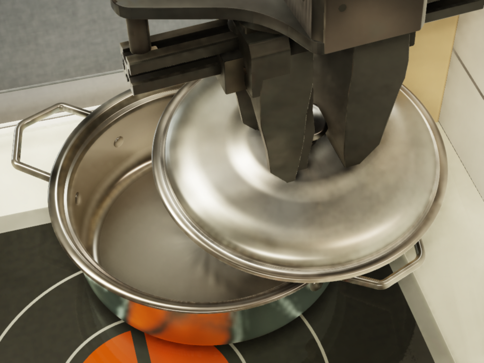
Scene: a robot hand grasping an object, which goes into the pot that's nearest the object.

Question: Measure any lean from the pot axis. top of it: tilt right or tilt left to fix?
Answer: left
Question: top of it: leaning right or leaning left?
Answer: right
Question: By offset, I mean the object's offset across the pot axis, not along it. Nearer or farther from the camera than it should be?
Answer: farther
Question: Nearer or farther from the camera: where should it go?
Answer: nearer
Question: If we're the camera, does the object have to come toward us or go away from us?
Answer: toward us
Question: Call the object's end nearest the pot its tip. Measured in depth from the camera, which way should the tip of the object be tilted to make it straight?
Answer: Toward the camera
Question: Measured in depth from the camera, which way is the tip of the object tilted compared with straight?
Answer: Away from the camera
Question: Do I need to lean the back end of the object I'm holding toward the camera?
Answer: No.
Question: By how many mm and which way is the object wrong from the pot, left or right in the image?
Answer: 28.6 mm right
